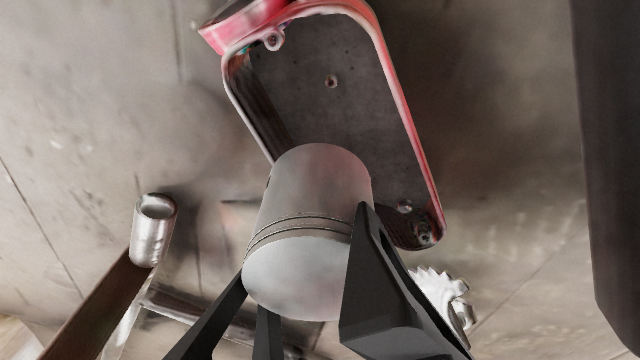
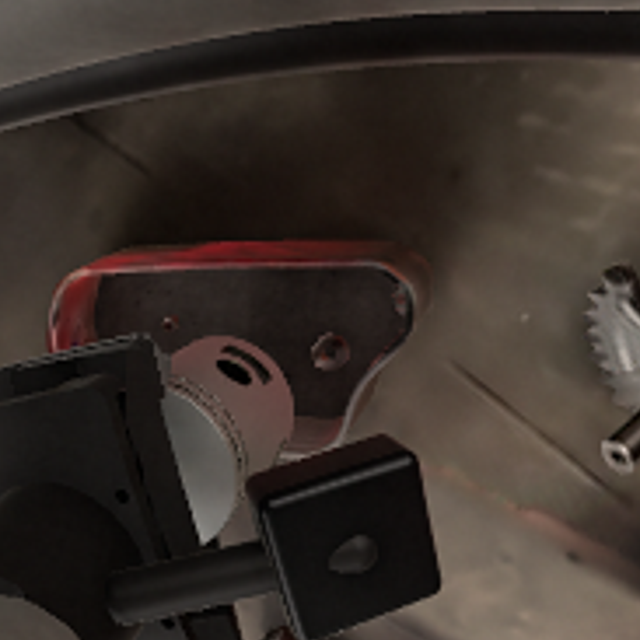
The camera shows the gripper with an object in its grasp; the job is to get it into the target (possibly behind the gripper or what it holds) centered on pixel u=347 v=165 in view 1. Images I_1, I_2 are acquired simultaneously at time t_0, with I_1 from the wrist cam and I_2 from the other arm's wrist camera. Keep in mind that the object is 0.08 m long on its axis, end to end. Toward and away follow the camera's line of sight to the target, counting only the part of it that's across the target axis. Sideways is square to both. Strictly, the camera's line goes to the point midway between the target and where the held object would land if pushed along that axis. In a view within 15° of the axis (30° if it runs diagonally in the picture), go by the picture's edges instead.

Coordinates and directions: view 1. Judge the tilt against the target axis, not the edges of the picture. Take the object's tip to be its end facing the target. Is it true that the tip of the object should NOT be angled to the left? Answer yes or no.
yes
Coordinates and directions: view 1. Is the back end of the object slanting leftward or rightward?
It slants rightward.
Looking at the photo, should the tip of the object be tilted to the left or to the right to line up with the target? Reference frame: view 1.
To the right.
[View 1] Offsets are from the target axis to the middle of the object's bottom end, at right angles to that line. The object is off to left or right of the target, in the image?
Left
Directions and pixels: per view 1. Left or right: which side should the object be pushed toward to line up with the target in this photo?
right
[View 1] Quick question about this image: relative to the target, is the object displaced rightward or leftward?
It's displaced leftward.
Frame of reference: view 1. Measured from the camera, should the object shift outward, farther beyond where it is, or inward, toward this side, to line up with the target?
Inward
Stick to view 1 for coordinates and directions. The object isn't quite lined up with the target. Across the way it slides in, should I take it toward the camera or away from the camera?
toward
